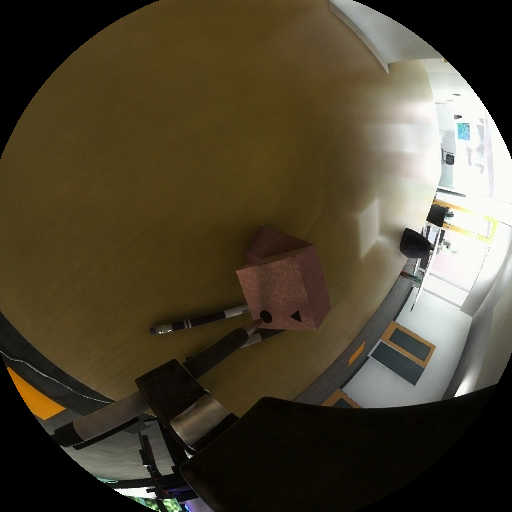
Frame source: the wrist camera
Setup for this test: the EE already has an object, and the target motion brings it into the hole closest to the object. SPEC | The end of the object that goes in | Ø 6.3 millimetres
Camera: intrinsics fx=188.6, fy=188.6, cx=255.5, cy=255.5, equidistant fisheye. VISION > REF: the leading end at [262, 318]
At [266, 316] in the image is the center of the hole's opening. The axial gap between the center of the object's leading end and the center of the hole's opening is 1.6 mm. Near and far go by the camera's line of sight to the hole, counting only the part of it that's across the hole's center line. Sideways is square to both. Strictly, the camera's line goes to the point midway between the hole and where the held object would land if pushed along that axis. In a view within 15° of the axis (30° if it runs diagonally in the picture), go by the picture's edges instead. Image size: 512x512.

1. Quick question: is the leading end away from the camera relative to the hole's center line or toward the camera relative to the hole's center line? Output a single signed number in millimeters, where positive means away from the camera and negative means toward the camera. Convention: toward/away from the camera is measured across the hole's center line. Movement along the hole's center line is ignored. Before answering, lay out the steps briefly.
Leading end at [262, 318], hole at [266, 316]
Gap along the axis ≈ 1.6 mm
Pushed straight in, it lands at [264, 317]
Its miss has a component of 1.9 px away from the camera
Scale that way ≈ 1.06 px/mm
Offset = 1.9 / 1.06 = 1.8 mm
=> 1.8
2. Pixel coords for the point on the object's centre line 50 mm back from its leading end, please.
[199, 365]
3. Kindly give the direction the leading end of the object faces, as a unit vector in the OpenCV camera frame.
[0.62, -0.25, 0.75]
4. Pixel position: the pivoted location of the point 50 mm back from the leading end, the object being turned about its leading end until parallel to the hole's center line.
[199, 365]
